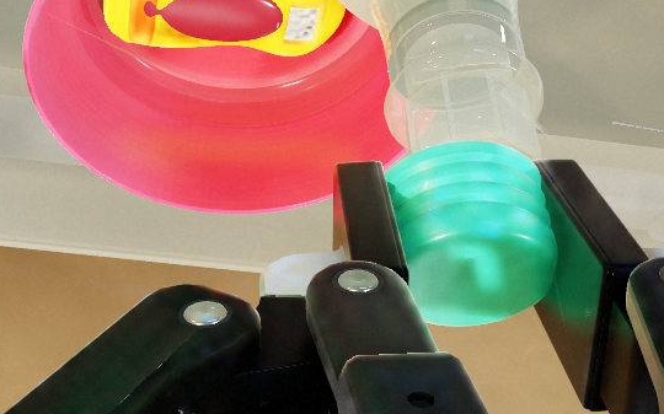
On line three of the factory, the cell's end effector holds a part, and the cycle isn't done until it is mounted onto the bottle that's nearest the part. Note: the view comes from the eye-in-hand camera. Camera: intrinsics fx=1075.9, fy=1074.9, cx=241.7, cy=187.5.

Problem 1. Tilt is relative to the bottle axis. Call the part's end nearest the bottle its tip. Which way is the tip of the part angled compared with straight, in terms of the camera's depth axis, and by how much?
Toward the camera, 2°
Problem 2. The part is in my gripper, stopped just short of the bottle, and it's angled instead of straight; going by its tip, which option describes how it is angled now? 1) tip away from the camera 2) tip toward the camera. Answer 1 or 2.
2
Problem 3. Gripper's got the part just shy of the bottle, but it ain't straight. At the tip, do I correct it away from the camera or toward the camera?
Away
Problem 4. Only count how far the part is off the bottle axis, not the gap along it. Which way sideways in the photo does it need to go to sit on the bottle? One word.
right
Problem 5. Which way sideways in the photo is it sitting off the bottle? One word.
left
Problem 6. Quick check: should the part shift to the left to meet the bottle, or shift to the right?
It should shift to the right.
